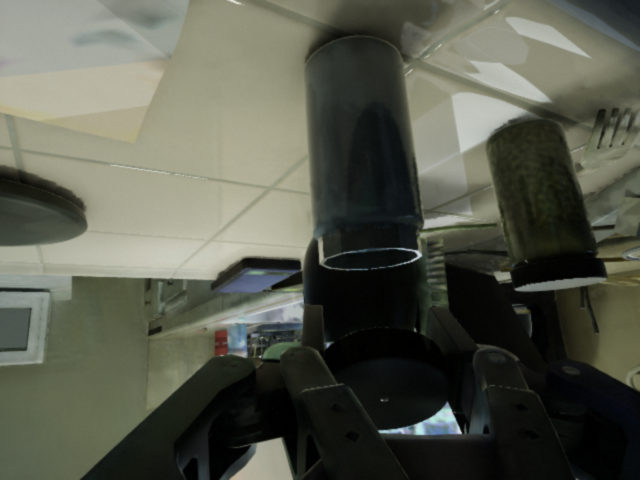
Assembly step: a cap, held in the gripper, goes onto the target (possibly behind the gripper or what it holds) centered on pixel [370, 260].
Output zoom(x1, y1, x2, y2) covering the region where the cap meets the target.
zoom(280, 200, 540, 460)
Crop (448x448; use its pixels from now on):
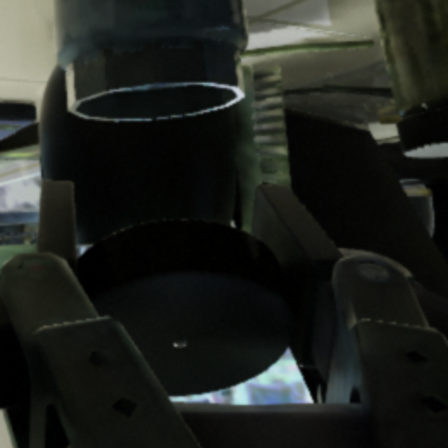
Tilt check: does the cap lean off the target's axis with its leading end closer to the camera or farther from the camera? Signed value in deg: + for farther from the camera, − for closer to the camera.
+37
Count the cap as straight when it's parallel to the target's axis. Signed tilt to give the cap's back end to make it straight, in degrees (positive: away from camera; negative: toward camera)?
+37°
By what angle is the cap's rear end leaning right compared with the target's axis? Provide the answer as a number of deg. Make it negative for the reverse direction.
+2
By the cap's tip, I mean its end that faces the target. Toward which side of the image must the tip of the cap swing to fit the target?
Right
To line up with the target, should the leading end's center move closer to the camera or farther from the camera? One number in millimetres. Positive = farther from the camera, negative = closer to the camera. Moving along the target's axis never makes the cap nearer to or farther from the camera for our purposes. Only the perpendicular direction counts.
-1
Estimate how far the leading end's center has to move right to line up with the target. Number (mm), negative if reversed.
0
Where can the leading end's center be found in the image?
[172, 287]
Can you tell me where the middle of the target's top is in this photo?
[156, 103]
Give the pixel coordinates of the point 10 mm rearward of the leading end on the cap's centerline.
[178, 331]
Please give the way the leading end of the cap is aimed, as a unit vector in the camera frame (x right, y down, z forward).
[0.00, -0.63, 0.78]
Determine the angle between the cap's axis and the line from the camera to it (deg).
56
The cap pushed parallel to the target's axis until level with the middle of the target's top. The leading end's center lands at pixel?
[155, 104]
